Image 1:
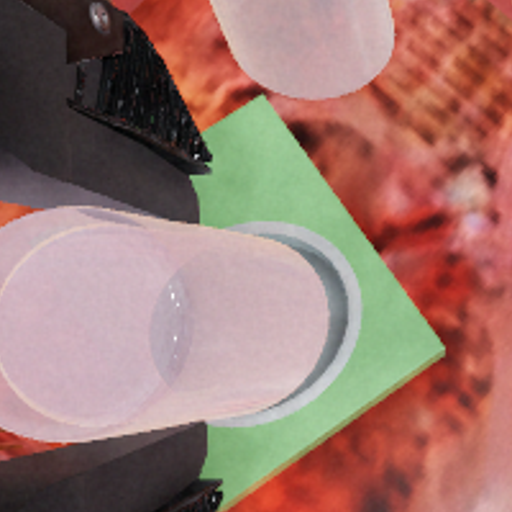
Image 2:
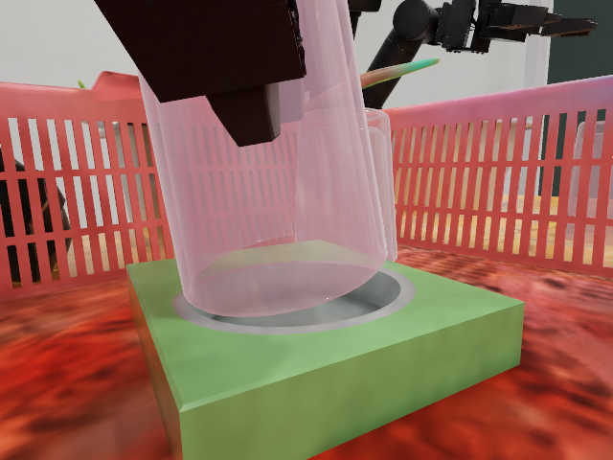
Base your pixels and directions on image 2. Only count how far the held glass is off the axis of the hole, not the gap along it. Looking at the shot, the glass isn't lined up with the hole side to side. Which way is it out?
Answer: Left

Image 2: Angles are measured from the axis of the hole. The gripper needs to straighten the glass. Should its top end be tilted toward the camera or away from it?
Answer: away

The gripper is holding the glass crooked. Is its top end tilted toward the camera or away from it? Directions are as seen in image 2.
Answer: toward

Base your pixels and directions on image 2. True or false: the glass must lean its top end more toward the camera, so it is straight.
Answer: False

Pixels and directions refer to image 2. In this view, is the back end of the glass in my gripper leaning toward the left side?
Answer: Yes

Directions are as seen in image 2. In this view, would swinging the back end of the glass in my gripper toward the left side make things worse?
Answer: Yes

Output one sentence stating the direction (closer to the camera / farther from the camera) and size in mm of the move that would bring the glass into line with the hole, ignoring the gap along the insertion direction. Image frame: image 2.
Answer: Move it 2.7 mm farther from the camera.
